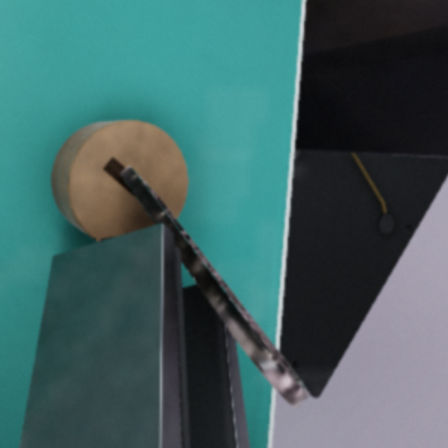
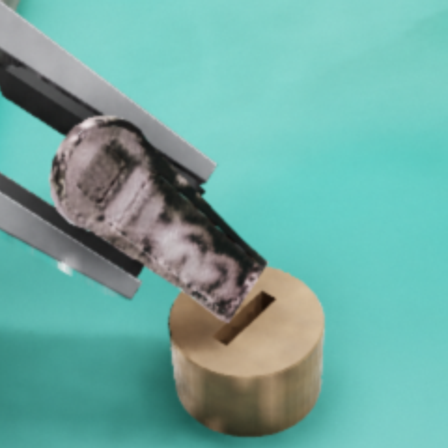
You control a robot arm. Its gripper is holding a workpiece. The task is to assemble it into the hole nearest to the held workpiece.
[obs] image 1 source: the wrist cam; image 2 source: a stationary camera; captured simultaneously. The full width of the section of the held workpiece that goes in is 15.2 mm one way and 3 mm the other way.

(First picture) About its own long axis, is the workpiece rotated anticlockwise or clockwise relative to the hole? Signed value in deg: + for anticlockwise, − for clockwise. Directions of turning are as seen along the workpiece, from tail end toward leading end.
-3
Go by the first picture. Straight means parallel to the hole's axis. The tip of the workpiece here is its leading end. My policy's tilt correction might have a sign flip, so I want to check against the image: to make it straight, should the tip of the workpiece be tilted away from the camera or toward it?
The tip should be tilted away from the camera.
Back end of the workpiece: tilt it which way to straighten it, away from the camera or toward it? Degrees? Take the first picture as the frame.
Toward the camera, 18°
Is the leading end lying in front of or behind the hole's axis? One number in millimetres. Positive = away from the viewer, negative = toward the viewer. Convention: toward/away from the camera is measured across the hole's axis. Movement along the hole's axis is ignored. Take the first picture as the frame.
-0.5
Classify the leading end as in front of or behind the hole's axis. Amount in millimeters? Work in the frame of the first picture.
0.5 mm in front
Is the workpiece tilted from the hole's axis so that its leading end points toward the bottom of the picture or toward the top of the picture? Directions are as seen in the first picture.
Up
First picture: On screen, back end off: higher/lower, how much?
Lower, 26°
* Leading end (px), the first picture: (140, 186)
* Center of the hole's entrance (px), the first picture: (131, 183)
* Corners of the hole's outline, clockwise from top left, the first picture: (112, 156), (159, 198), (150, 210), (102, 168)
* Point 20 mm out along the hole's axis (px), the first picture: (163, 192)
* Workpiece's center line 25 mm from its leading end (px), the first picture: (195, 260)
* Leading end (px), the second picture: (244, 291)
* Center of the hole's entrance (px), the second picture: (244, 317)
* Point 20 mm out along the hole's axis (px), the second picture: (241, 249)
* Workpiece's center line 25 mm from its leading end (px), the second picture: (172, 231)
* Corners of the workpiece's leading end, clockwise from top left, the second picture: (259, 258), (269, 262), (229, 324), (219, 319)
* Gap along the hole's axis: 7.6 mm
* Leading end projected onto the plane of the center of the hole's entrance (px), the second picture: (245, 315)
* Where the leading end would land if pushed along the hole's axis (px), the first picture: (129, 183)
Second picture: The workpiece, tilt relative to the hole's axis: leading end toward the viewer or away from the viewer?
Away
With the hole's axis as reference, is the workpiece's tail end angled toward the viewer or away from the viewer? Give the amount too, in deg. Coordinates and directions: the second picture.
10° toward
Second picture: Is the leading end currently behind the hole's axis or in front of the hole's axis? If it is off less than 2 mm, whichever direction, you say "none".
none
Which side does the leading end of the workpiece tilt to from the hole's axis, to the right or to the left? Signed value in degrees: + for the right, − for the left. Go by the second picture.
30
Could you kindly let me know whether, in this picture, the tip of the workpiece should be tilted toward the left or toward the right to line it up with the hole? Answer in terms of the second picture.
The tip should be tilted toward the left.
